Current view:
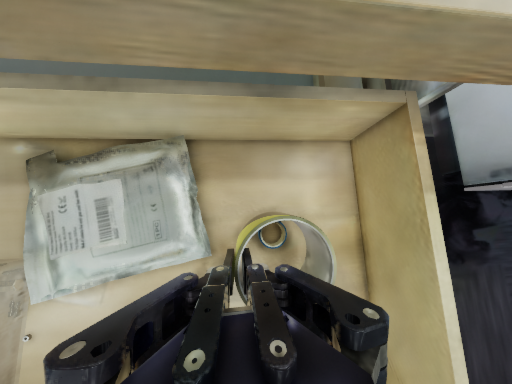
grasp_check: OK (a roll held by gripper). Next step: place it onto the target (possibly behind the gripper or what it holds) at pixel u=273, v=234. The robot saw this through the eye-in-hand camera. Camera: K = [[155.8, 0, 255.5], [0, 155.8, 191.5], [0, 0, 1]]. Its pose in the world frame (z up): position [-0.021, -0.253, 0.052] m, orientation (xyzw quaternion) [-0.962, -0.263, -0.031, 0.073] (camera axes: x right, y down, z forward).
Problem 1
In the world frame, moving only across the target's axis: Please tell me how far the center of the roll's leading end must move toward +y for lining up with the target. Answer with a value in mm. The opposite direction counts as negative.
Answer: 14
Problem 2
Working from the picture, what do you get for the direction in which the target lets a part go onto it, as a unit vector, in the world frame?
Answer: [0.00, 0.00, -1.00]
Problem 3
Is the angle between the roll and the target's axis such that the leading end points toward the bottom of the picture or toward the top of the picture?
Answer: up
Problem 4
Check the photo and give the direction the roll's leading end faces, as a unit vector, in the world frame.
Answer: [-0.03, 0.05, -1.00]
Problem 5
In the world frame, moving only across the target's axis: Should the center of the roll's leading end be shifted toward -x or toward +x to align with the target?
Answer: -x
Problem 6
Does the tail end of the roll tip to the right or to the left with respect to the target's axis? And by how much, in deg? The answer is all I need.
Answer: 0°
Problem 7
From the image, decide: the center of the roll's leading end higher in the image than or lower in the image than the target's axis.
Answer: lower
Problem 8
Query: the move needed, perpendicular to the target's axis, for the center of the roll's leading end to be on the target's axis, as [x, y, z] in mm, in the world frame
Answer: [-7.1, 14.3, 0.0]
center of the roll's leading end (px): (273, 249)
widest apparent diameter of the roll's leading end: 77 px
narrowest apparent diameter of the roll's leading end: 73 px
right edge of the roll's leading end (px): (309, 248)
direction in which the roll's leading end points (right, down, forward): [-0.10, 0.06, 0.99]
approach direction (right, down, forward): [-0.10, 0.12, 0.99]
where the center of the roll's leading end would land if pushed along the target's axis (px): (272, 247)
